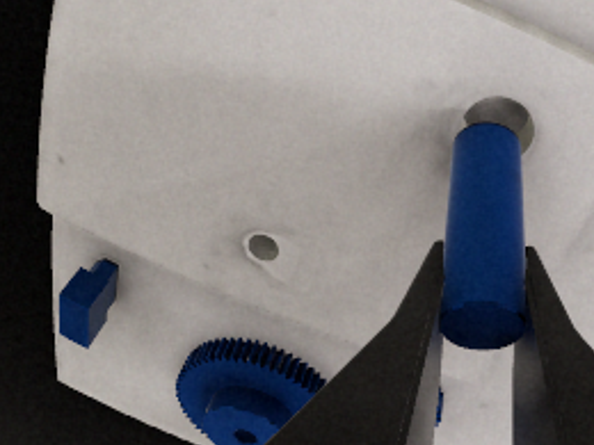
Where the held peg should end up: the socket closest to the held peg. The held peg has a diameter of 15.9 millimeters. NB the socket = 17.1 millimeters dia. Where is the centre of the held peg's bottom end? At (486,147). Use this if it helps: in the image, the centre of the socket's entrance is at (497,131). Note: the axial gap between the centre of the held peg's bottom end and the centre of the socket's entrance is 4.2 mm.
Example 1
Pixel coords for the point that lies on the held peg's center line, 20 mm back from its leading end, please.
(485,210)

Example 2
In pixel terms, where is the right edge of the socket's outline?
(534,130)

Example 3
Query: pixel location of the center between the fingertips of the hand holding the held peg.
(486,269)

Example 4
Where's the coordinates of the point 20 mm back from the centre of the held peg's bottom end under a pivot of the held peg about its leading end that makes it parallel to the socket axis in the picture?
(486,190)

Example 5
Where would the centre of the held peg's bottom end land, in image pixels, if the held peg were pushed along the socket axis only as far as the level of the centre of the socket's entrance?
(486,140)

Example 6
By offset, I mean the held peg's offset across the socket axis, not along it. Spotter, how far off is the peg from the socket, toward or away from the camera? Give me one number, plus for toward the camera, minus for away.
-2.3 mm

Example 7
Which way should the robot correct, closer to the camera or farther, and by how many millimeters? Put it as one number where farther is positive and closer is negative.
-2.3 mm

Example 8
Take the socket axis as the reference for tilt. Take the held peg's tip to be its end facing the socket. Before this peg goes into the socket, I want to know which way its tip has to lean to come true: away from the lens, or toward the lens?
Away from the lens

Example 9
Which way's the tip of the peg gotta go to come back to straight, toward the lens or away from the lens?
Away

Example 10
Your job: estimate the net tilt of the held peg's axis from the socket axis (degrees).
14 deg
